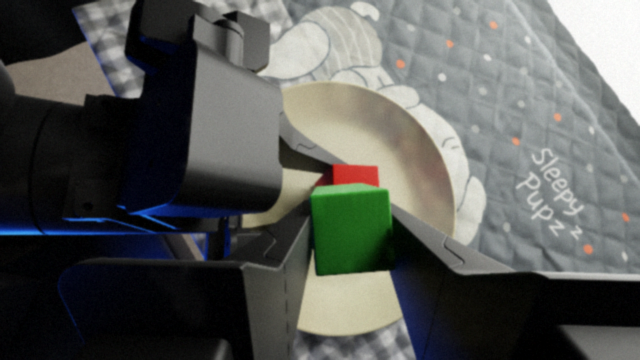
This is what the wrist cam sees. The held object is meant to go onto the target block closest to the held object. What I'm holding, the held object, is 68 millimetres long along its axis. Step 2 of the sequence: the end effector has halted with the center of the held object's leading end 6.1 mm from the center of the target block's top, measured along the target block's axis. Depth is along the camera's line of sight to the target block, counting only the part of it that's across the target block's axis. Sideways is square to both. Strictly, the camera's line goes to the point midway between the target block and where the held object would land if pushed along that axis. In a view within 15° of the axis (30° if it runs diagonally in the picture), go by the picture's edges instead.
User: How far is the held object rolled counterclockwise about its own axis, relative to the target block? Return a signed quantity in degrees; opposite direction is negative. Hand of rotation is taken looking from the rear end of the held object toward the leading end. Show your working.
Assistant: Across its leading end, its midline runs from [317, 210] to [363, 206]
Matched to the target block, that would run from [317, 208] to [363, 208]
So it's rolled about 5° counterclockwise
Answer: 5
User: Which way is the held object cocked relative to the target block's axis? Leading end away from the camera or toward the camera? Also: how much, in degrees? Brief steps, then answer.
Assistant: Leading end at [340, 208]
50 mm back along its center line: [347, 223]
If it were straight, that would be at [372, 195]
The difference has a component of 33.0 px toward the camera
At about 2.27 px/mm, that's 33.0 / 2.27 = 14.5 mm
Its rear end leans asin(14.5 / 50) = 17° that way, so its leading end points away from the camera
Answer: away, 17°
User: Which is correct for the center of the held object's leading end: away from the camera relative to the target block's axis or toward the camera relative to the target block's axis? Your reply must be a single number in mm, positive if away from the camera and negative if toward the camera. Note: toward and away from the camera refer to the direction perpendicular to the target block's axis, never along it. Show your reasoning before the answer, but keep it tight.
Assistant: Leading end at [340, 208], target block at [357, 188]
Gap along the axis ≈ 6.1 mm
Pushed straight on, it lands at [337, 209]
Its miss has a component of 26.4 px toward the camera
Scale that way ≈ 1.5 px/mm
Offset = 26.4 / 1.5 = 17.6 mm
Answer: -17.6
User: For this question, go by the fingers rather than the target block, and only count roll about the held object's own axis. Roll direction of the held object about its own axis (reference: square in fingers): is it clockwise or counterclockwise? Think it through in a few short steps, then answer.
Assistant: Across its leading end, its midline runs from [317, 210] to [363, 206]
Square in the fingers, that would run from [317, 207] to [363, 208]
So it's rolled about 6° counterclockwise
Answer: counterclockwise
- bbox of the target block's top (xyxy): [332, 163, 382, 213]
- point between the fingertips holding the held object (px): [343, 212]
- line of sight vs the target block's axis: 22°
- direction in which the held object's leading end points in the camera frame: [0.02, -0.02, 1.00]
